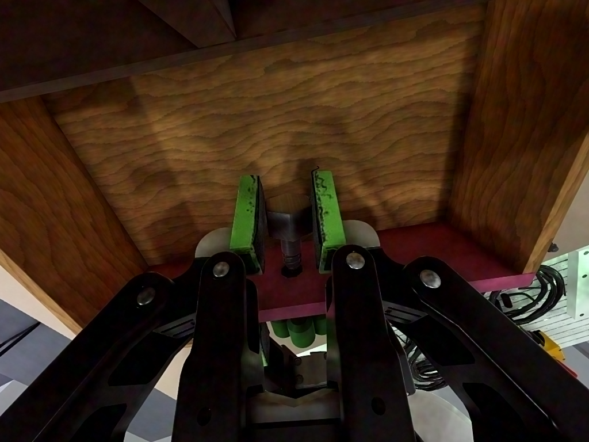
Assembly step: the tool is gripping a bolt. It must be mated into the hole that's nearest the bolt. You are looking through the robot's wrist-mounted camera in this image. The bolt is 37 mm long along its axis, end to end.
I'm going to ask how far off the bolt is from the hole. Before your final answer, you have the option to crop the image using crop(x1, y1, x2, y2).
crop(250, 190, 350, 290)
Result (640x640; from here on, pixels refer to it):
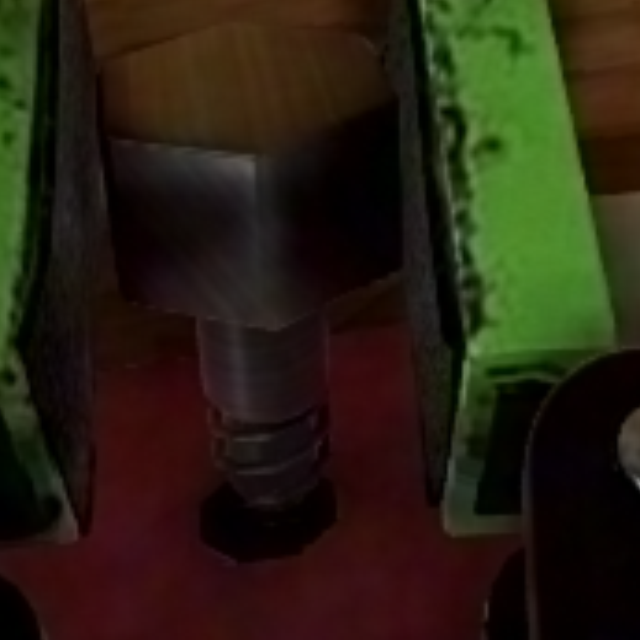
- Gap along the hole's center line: 2.4 mm
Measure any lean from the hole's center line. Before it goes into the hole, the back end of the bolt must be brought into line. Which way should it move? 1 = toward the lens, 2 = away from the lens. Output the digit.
2
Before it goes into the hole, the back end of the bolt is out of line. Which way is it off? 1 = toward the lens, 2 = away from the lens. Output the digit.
1
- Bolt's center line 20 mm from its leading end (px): (259, 286)
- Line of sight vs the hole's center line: 50 deg
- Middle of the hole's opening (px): (266, 504)
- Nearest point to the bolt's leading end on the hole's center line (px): (261, 482)
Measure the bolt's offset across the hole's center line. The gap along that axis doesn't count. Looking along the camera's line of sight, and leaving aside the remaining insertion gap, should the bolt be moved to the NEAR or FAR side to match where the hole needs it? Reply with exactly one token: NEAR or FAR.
FAR
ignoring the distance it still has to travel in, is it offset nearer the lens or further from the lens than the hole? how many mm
nearer the lens, 1.6 mm
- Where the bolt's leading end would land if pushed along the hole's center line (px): (279, 514)
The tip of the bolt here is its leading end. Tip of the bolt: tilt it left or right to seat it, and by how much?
Right by 6°
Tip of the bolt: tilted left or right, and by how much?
Left by 6°
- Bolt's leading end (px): (274, 492)
